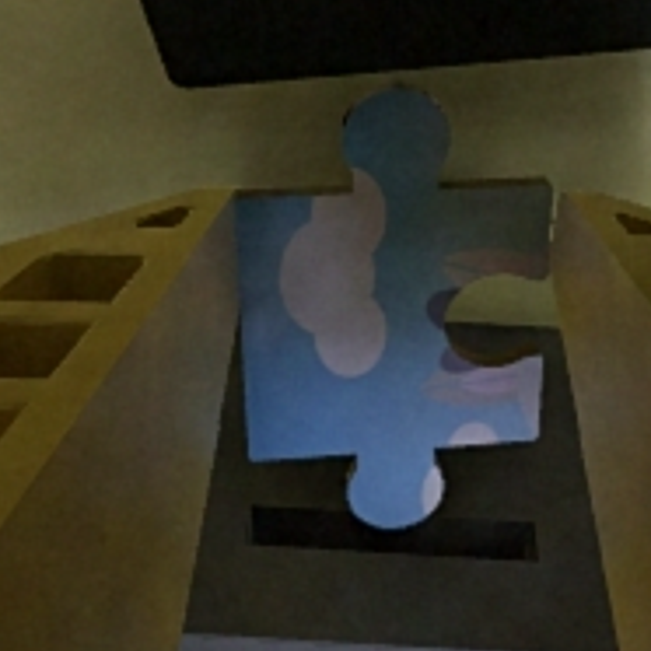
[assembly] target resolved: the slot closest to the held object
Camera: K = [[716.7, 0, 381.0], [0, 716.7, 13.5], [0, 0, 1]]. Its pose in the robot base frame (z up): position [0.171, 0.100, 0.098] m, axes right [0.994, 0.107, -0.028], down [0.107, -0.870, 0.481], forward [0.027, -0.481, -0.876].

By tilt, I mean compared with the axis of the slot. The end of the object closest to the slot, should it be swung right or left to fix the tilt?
It should be swung left.
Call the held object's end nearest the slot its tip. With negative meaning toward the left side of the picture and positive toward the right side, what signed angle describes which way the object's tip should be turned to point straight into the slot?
-4°
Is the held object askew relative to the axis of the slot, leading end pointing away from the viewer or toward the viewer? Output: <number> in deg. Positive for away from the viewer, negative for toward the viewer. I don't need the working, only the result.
-13
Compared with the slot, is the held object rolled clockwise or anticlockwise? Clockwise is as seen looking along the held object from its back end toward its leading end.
Anticlockwise
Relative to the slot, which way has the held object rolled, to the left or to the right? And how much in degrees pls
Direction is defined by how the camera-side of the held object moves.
Right, 6 degrees
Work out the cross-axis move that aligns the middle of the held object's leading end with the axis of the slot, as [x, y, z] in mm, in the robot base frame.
[-0.2, 0.0, -0.4]
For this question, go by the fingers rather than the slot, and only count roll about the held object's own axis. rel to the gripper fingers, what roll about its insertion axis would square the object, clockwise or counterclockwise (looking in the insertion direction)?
clockwise
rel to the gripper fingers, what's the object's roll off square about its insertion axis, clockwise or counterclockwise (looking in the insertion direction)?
counterclockwise
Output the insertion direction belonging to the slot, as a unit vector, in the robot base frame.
[0.06, -1.00, 0.00]
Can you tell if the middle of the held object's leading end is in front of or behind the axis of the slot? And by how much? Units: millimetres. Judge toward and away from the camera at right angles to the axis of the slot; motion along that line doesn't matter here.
0 mm
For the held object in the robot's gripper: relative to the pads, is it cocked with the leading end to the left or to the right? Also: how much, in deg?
Right, 1 degree
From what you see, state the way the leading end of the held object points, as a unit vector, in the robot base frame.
[0.11, -0.96, 0.24]
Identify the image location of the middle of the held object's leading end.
(394, 519)
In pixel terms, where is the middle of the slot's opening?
(391, 533)
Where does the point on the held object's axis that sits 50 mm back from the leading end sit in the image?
(395, 226)
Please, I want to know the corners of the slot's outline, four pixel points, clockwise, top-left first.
(250, 505), (533, 522), (539, 562), (243, 544)
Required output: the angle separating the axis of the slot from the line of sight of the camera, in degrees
25 degrees
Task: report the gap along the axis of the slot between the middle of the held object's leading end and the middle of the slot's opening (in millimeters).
5 mm
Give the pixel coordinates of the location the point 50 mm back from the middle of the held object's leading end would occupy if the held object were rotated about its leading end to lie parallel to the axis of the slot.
(418, 292)
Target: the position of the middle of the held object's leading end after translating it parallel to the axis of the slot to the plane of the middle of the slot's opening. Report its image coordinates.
(393, 536)
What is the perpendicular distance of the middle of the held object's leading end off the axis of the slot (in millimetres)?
0 mm
